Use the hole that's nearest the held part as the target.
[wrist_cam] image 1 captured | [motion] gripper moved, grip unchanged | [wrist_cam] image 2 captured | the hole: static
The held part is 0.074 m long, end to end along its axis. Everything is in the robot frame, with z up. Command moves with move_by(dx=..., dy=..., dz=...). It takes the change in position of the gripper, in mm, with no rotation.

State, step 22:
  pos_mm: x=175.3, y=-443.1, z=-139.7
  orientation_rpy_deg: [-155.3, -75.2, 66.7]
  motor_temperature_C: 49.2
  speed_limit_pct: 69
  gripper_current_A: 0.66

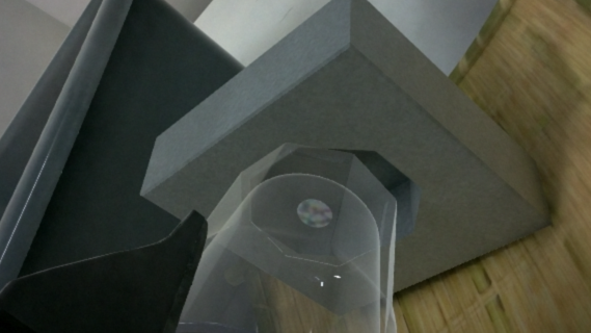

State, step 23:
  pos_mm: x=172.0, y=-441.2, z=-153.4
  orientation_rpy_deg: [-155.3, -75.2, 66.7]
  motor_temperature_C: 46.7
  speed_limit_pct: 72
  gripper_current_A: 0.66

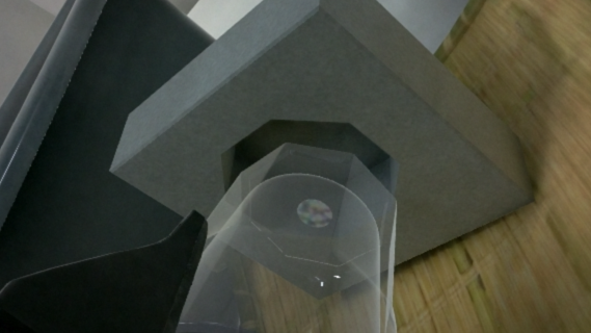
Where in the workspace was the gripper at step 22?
x=175.3, y=-443.1, z=-139.7
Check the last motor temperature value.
46.7 C
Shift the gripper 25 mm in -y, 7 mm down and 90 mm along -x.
move_by(dx=-90.0, dy=-25.0, dz=-7.0)
